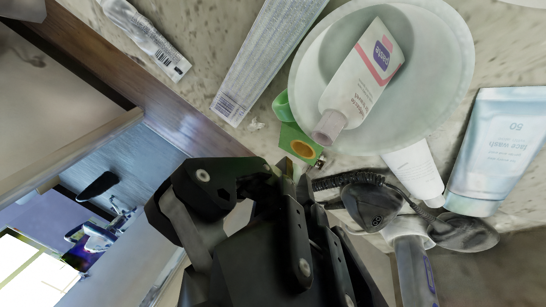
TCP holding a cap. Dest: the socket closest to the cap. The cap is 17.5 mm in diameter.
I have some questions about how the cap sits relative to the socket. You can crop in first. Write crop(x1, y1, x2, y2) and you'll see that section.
crop(250, 90, 350, 190)
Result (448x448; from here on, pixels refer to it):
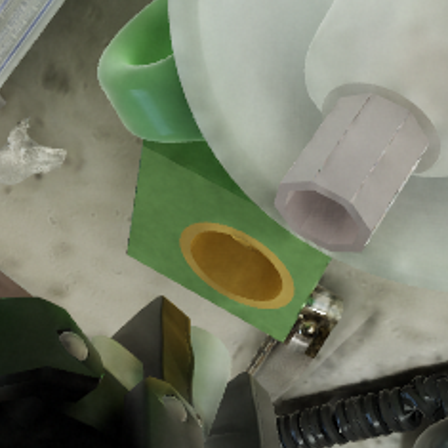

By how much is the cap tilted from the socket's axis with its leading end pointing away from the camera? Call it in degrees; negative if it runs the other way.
29

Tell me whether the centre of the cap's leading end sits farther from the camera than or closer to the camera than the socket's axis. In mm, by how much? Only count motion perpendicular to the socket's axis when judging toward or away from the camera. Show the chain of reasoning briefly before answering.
Leading end at (187, 359), socket at (235, 267)
Gap along the axis ≈ 23.4 mm
Pushed straight in, it lands at (242, 270)
Its miss has a component of 0.8 px closer to the camera
Scale that way ≈ 2.48 px/mm
Offset = 0.8 / 2.48 = 0.3 mm
Final answer: Closer, 0.3 mm

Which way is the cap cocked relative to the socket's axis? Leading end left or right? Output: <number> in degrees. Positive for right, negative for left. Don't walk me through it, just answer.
-10
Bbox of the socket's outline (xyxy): [190, 231, 282, 301]
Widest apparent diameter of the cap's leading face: 91 px
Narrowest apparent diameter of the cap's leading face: 69 px
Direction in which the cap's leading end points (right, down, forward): [0.25, -0.53, 0.81]
